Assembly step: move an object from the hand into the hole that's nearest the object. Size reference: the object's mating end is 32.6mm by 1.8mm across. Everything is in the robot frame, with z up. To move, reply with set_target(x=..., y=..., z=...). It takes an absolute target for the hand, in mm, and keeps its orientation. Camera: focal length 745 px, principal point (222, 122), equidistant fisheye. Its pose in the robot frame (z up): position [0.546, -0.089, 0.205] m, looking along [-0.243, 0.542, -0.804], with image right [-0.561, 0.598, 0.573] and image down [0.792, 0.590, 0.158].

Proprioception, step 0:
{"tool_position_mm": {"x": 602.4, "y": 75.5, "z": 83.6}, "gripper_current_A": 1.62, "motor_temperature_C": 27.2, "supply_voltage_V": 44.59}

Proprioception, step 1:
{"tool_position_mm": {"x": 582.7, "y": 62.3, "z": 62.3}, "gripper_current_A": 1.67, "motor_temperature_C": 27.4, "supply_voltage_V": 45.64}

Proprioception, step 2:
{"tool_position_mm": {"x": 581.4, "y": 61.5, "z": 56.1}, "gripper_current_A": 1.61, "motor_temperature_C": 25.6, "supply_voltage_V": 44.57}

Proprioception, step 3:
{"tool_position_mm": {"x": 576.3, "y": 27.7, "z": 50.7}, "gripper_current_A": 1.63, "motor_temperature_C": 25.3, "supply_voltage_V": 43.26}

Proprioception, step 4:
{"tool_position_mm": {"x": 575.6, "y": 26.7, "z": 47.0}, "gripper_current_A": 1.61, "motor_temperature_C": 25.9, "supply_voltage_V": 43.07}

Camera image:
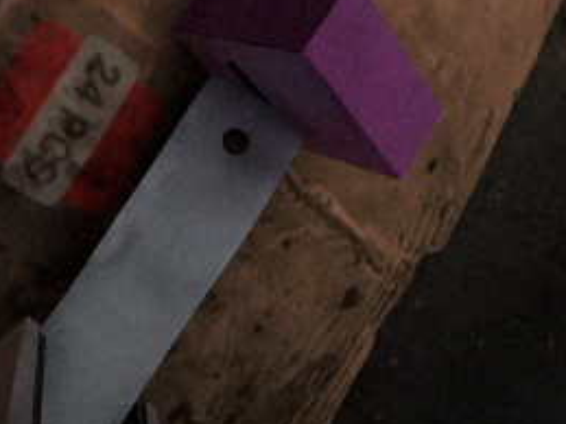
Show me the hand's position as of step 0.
{"x": 602.4, "y": 75.5, "z": 83.6}

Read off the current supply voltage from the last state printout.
43.07 V

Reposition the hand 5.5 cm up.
set_target(x=575.6, y=26.7, z=102.0)
